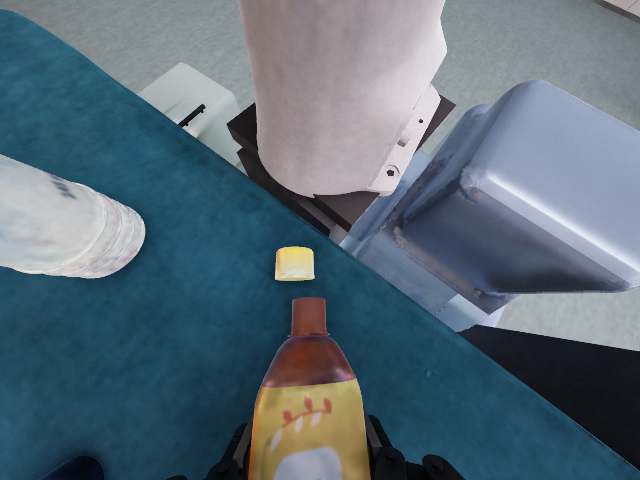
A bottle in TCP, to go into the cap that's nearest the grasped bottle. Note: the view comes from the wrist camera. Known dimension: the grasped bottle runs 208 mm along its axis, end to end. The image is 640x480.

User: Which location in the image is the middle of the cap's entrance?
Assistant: (294, 278)
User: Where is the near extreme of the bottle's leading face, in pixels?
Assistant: (309, 296)
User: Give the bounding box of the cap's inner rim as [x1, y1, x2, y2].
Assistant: [278, 277, 311, 280]
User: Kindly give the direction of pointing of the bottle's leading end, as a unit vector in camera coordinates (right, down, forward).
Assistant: [-0.04, -0.89, 0.45]
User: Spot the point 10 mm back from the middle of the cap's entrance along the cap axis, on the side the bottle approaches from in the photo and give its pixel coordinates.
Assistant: (294, 291)
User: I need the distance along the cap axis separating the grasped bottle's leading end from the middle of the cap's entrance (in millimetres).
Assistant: 16.6 mm
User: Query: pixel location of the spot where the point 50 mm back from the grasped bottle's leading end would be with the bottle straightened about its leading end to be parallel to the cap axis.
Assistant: (310, 374)
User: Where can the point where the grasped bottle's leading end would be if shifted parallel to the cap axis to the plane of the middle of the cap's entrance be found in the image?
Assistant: (308, 278)
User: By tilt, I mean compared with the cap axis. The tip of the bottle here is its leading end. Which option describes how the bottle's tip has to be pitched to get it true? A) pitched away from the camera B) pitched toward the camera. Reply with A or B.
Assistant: B
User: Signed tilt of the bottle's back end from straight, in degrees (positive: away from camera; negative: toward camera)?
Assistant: -11°
